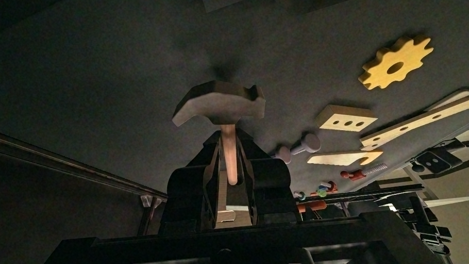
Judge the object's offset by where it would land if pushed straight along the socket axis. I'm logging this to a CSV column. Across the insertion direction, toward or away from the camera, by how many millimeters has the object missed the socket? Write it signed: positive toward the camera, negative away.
4.8
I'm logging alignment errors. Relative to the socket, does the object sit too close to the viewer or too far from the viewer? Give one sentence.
It sits too close to the viewer.
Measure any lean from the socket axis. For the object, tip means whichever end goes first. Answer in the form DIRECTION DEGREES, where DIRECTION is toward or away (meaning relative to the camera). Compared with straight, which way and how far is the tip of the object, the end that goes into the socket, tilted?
toward 6
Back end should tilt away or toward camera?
toward
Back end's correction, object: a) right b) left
a
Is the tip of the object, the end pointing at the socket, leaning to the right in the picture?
Yes
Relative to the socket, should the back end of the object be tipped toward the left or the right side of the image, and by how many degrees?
Toward the right side, 5 degrees
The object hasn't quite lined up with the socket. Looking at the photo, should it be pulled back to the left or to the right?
It should be pulled back to the right.
